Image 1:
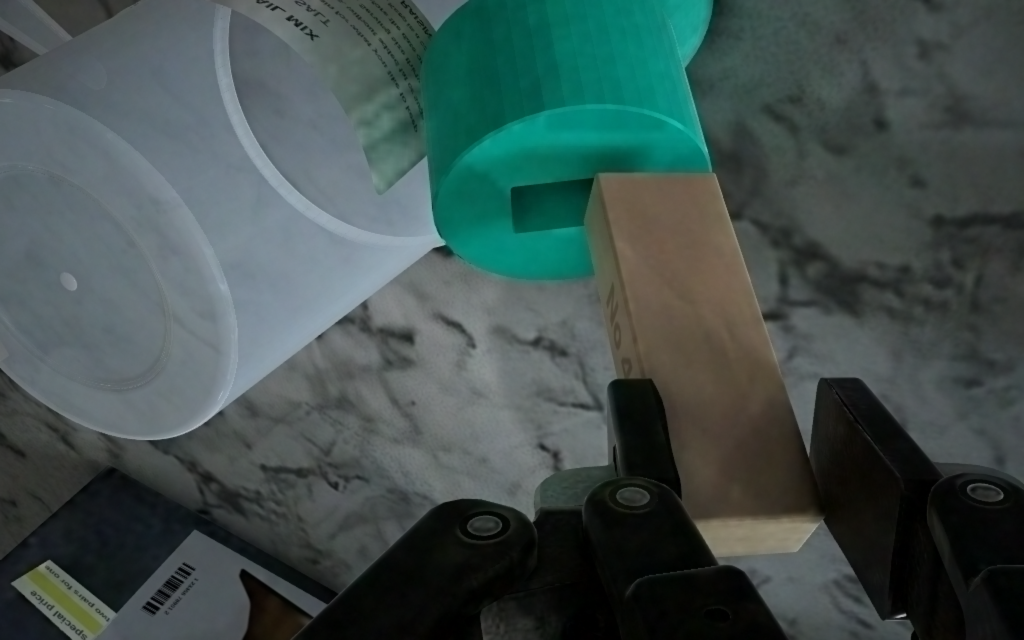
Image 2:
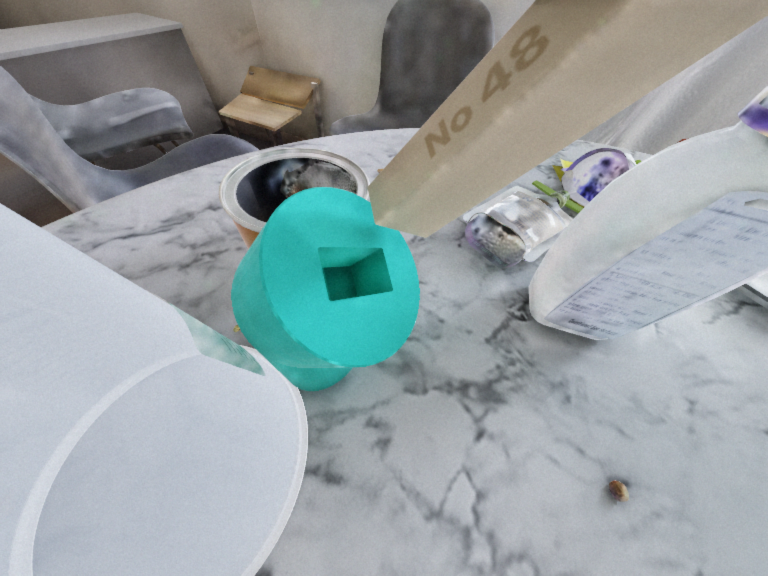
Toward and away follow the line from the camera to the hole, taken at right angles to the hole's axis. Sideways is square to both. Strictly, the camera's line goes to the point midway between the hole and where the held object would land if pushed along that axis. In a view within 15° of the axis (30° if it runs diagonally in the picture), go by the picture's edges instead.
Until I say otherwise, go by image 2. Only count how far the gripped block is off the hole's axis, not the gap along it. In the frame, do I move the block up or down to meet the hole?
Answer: down
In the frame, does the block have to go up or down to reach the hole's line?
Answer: It has to go down in the frame.
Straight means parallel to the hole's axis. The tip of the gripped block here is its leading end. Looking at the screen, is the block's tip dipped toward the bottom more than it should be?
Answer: Yes
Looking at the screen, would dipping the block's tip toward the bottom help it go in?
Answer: No
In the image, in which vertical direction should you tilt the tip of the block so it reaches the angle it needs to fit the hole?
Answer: Up
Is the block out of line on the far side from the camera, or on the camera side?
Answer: On the far side from the camera, 19 mm.
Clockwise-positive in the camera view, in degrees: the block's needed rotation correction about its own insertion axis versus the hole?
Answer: -9°
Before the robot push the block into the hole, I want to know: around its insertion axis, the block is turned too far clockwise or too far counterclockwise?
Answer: Too far clockwise
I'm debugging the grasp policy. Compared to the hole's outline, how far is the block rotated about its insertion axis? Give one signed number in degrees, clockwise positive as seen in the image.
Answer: 9°
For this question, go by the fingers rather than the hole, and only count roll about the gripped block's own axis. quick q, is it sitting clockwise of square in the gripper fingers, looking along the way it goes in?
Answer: yes
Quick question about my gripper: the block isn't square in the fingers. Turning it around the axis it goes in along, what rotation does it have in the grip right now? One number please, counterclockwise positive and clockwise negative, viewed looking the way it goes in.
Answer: -7°
